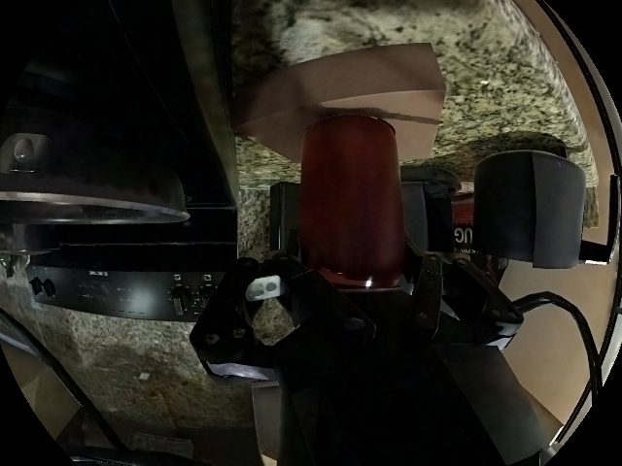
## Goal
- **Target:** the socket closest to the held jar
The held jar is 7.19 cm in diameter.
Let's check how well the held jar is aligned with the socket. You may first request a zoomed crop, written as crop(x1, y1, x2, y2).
crop(240, 40, 490, 290)
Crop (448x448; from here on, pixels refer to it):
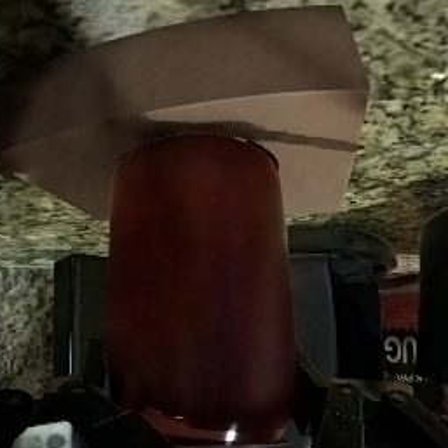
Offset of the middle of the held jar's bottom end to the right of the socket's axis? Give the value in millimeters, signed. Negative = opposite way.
-1
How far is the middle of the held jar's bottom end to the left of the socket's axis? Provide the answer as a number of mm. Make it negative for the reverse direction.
+1
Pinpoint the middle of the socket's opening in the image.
(197, 173)
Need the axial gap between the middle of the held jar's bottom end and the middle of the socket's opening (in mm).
6 mm
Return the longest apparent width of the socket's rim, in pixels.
164 px
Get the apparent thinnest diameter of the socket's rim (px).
67 px
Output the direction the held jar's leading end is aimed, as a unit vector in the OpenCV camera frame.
[0.02, -0.99, 0.14]
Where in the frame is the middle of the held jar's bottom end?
(195, 177)
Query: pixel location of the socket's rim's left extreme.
(116, 177)
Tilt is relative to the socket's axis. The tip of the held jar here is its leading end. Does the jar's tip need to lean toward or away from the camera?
It needs to lean toward the camera.
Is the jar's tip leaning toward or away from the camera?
It's leaning away from the camera.
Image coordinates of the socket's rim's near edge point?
(194, 133)
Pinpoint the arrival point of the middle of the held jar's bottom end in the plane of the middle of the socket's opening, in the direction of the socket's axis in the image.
(194, 165)
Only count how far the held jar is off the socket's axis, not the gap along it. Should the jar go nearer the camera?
No
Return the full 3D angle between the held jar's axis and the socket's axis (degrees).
8 deg
